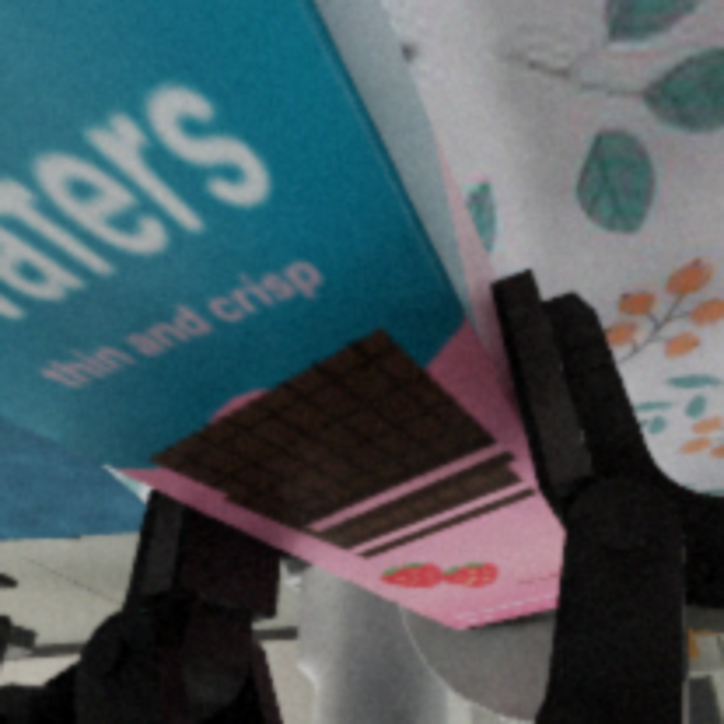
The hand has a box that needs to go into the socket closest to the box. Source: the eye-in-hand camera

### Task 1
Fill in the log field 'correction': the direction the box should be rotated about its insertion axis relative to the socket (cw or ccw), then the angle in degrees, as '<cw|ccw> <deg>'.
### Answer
cw 4.6
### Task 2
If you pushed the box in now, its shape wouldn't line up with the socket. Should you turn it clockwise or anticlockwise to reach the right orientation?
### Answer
Turn it clockwise.
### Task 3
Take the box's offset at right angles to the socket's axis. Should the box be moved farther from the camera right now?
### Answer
Yes
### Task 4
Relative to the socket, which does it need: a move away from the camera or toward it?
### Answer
away
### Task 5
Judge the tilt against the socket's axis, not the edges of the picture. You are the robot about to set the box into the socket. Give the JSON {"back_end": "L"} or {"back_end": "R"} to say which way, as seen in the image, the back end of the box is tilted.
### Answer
{"back_end": "L"}
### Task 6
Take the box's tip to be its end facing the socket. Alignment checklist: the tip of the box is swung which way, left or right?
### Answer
right
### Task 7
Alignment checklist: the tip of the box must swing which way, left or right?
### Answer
left
